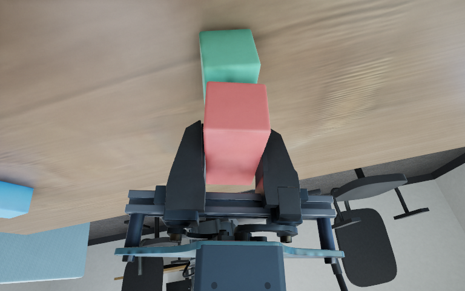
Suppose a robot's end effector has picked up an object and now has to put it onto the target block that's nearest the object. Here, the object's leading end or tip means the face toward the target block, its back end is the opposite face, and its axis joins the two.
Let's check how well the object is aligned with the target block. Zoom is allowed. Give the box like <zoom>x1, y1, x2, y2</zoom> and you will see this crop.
<zoom>120, 0, 320, 200</zoom>
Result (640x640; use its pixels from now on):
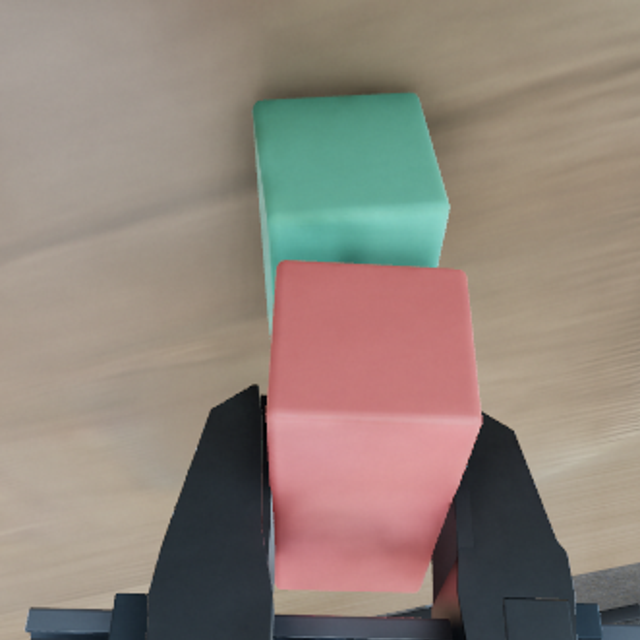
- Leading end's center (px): [358, 382]

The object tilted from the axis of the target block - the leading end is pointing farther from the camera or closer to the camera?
Farther

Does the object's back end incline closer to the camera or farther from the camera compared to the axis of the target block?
Closer

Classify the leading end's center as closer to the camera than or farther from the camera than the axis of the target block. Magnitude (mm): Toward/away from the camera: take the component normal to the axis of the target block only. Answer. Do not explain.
1 mm closer
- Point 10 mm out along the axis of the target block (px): [360, 375]
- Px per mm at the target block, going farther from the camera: 3.1
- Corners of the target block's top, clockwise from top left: [266, 219], [454, 206], [411, 409], [280, 422]

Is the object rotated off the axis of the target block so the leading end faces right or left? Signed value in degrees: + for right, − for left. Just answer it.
8.0

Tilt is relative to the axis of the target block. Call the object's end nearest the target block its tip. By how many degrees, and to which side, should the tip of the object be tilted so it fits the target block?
8.0° to the left
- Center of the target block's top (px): [352, 332]

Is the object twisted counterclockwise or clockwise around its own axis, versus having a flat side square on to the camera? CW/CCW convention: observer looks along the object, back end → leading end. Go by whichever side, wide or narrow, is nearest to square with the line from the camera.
Clockwise

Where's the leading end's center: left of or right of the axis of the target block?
Left
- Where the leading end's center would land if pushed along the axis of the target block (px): [349, 331]

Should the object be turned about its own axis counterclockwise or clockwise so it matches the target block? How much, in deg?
1.4 degrees counterclockwise
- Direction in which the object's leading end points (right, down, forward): [-0.01, -0.86, 0.52]
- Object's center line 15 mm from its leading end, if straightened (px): [371, 452]
